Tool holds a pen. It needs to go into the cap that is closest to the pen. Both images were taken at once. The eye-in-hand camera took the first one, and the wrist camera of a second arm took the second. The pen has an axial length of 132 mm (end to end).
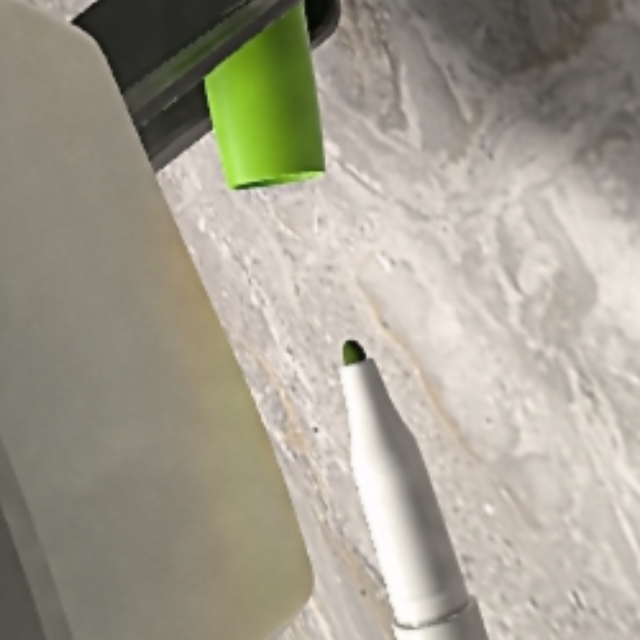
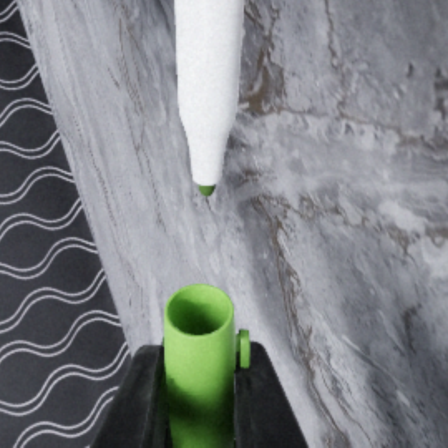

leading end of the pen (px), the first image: (348, 339)
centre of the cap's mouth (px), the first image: (277, 181)
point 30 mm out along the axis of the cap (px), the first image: (323, 447)
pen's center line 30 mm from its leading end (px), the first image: (428, 590)
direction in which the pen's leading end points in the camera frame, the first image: [-0.30, -0.95, -0.08]
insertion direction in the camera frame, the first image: [-0.17, -0.98, -0.09]
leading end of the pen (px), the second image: (206, 196)
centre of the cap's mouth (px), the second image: (199, 309)
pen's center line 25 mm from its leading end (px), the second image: (209, 21)
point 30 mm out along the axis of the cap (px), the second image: (193, 145)
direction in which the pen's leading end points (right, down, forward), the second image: [-0.02, 0.91, 0.41]
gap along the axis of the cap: 18.5 mm
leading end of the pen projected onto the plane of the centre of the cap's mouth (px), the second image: (208, 286)
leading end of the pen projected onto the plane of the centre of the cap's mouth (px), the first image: (321, 173)
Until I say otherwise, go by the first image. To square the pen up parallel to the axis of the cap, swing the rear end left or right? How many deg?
left, 7.9°
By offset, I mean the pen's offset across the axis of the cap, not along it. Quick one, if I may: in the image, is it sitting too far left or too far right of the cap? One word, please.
right
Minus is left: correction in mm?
-4.9 mm
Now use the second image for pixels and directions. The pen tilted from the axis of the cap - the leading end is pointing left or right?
left
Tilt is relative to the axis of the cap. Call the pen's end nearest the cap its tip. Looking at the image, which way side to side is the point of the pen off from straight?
Left
